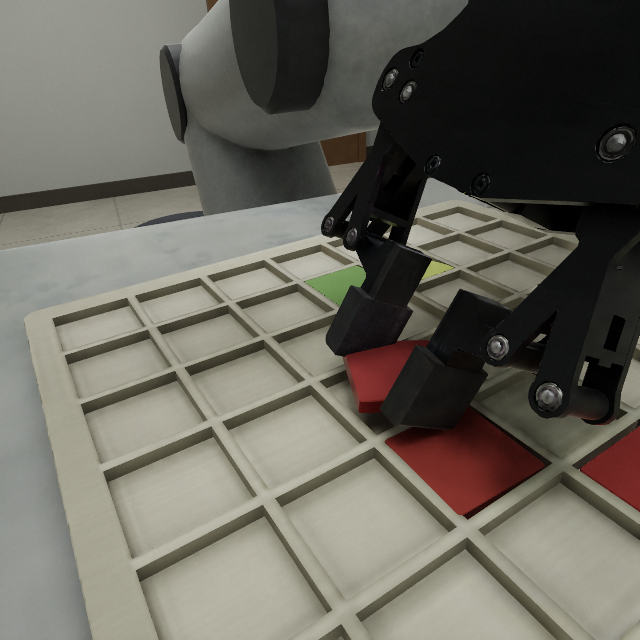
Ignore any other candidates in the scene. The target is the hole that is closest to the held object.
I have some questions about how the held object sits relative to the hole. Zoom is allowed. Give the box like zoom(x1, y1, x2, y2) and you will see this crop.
zoom(230, 240, 510, 520)
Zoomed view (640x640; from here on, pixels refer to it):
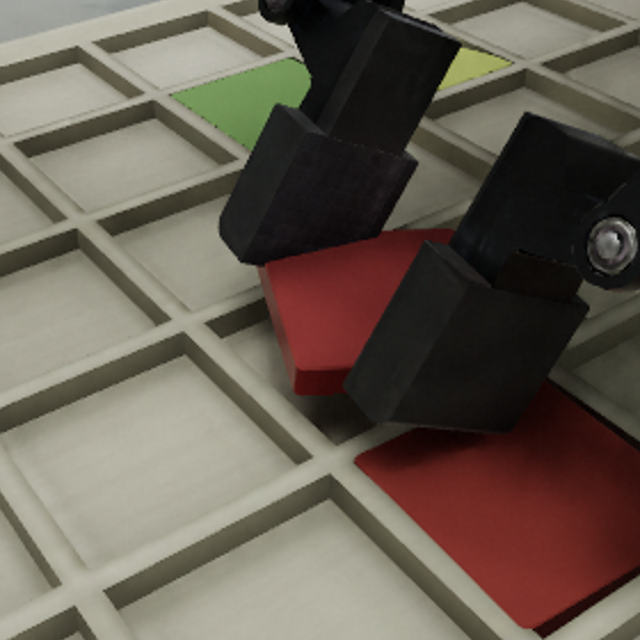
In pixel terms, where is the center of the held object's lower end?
[379, 317]
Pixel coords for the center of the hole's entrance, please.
[355, 338]
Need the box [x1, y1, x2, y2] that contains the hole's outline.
[202, 251, 518, 447]
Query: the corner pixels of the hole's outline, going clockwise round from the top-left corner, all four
[202, 322], [371, 251], [518, 355], [336, 447]
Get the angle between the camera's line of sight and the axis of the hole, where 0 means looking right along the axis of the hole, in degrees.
52°
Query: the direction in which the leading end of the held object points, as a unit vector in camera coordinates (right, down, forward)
[-0.05, 0.86, 0.51]
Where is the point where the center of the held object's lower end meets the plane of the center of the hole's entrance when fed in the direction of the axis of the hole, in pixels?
[378, 340]
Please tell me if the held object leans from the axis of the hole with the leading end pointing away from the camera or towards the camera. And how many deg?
0°
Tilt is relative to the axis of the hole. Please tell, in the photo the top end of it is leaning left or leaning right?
right
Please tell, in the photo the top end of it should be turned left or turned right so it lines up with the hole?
left
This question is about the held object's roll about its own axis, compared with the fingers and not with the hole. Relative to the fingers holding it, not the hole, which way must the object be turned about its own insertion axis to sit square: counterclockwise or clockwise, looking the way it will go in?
Counterclockwise
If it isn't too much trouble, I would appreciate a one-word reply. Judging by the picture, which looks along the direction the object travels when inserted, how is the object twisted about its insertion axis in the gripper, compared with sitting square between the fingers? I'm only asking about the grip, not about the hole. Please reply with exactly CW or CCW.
CW
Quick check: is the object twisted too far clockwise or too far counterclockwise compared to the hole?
clockwise
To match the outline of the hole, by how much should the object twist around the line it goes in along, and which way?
Anticlockwise, 25°.
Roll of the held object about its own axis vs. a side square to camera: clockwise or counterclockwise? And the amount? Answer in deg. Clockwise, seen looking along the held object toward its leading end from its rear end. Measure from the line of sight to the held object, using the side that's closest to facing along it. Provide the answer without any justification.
counterclockwise, 21°
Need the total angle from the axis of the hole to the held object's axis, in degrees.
6°
